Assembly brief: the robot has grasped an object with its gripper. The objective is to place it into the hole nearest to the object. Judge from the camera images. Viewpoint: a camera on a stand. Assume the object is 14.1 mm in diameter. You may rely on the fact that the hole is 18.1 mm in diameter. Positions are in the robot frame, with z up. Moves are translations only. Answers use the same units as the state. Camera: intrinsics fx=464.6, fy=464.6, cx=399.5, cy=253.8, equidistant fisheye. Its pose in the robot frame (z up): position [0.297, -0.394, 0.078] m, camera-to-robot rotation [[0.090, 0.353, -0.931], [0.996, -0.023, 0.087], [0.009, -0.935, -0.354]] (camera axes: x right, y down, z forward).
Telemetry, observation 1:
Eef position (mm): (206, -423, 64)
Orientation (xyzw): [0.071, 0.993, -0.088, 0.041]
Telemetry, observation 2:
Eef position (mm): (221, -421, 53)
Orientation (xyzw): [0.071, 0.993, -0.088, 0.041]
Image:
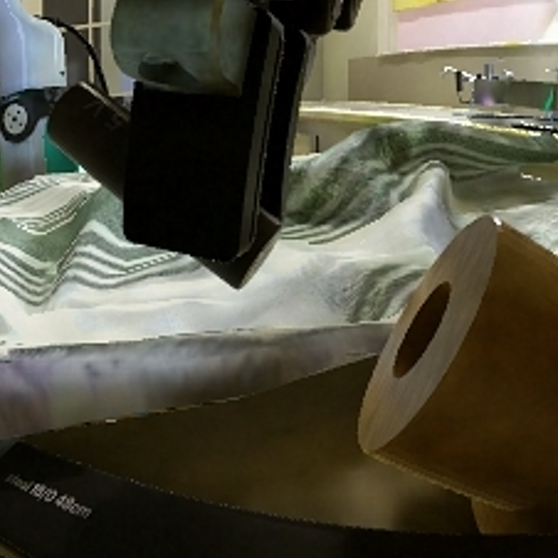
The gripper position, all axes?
(221, -421, 53)

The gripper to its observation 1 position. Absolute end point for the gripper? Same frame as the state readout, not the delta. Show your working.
Now at (221, -421, 53)
Move by (-15, -2, 11)
x: 221 - 15 = 206
y: -421 - 2 = -423
z: 53 + 11 = 64
Final answer: (206, -423, 64)

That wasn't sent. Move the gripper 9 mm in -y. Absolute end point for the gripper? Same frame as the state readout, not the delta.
(221, -430, 53)

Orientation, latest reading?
[0.071, 0.993, -0.088, 0.041]
